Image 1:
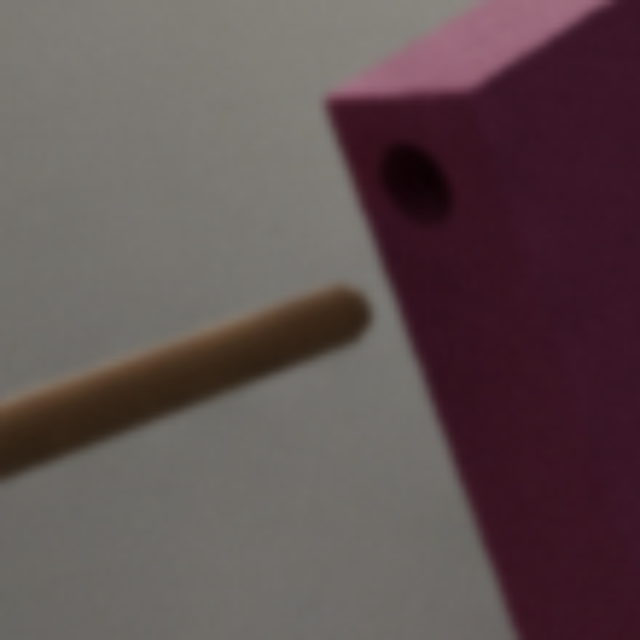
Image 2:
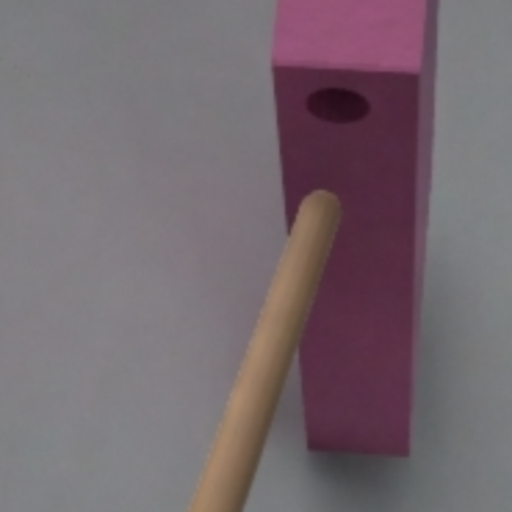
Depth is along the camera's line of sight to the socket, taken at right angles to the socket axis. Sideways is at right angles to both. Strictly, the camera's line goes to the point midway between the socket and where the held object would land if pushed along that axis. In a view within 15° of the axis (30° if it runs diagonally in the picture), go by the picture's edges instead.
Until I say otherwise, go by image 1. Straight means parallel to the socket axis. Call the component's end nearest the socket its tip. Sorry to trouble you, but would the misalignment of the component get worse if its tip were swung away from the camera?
No
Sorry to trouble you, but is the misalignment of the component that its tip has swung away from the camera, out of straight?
No
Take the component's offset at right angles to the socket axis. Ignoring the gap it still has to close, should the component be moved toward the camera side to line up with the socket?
Yes
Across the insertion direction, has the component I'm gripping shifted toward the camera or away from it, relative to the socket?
It has shifted away from the camera.
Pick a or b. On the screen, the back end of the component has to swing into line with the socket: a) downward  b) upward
a
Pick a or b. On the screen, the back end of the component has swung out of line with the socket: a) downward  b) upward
b
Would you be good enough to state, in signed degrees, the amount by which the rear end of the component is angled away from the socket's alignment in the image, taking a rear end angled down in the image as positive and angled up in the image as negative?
-12°
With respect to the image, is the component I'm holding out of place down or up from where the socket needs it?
down
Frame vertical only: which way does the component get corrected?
Toward the top
